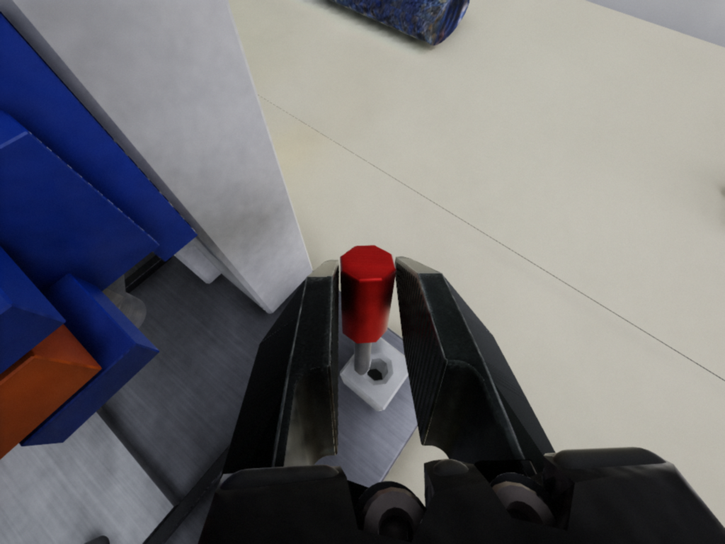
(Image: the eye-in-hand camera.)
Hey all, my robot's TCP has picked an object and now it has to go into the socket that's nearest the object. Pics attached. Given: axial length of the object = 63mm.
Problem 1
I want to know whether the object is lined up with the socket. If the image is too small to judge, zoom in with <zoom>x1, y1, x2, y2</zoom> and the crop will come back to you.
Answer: <zoom>310, 300, 420, 410</zoom>
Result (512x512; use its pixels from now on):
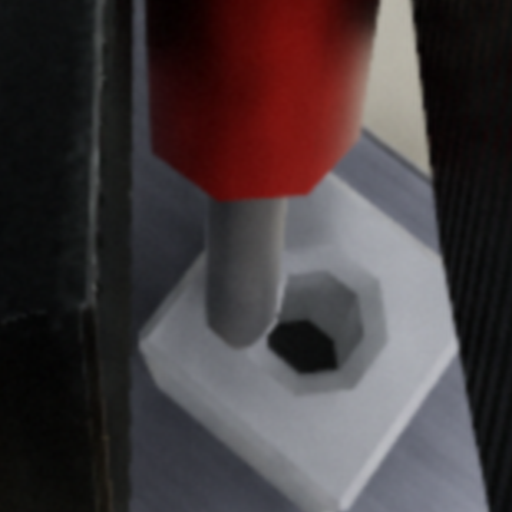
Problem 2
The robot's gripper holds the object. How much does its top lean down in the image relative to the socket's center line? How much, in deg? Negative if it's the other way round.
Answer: -21
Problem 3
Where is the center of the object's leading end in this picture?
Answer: [238, 337]
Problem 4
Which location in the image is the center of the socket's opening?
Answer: [314, 318]
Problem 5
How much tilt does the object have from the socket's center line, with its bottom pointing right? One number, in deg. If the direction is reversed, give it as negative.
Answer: -1
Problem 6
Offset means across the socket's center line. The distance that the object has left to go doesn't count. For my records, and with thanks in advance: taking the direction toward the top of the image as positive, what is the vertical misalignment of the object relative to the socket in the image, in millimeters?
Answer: -2.1 mm
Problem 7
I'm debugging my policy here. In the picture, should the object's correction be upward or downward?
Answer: Upward
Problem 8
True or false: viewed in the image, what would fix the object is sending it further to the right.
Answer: True
